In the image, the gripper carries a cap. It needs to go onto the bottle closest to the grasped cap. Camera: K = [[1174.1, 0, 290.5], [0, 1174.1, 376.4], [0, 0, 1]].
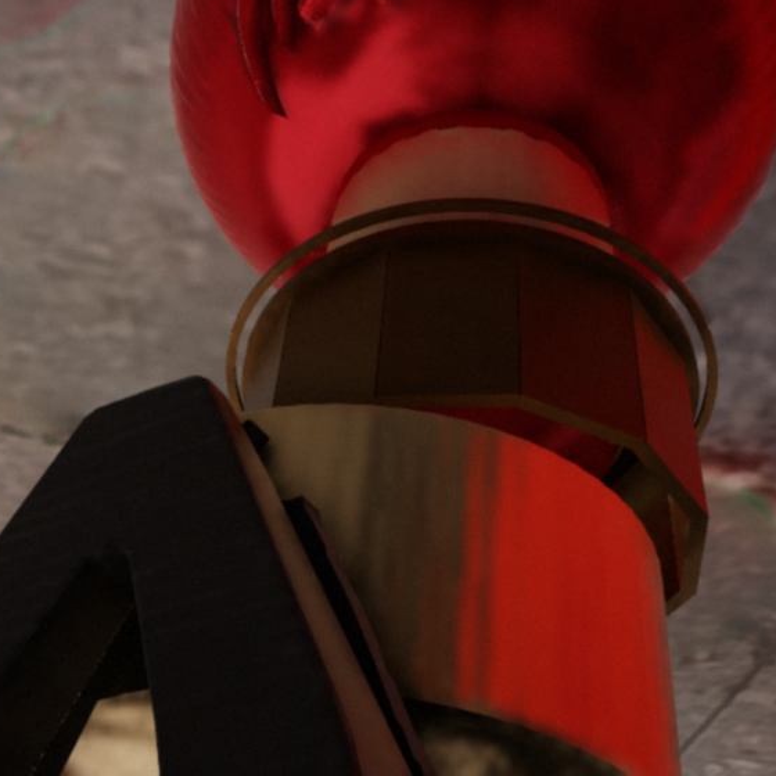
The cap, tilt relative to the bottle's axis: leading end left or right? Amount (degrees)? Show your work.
Leading end at (373, 571)
10 mm back along its center line: (361, 679)
If it were straight, that would be at (363, 675)
The difference has a component of 2.4 px left
At about 12.43 px/mm, that's 2.4 / 12.43 = 0.2 mm
Its rear end leans asin(0.2 / 10) = 1° that way, so its leading end points right
=> Right, 1 deg

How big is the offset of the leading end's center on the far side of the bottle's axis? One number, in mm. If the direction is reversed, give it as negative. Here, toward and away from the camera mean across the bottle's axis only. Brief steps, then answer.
Leading end at (373, 571), bottle at (458, 554)
Gap along the axis ≈ 3.2 mm
Pushed straight on, it lands at (376, 541)
Its miss has a component of 6.1 px towards the camera
Scale that way ≈ 6.68 px/mm
Offset = 6.1 / 6.68 = 0.9 mm
=> -0.9

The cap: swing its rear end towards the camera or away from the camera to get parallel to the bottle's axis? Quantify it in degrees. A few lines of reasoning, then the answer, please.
If it were straight, the cap would be seen about 56° from end-on
It's seen about 60° from end-on
Its rear end leans 60 - 56 = 4° away from the camera, so its leading end points towards the camera
=> Towards, 4 deg

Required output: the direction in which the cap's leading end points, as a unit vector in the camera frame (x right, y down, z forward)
[0.14, -0.77, 0.62]

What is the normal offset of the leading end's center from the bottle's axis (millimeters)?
7.3 mm
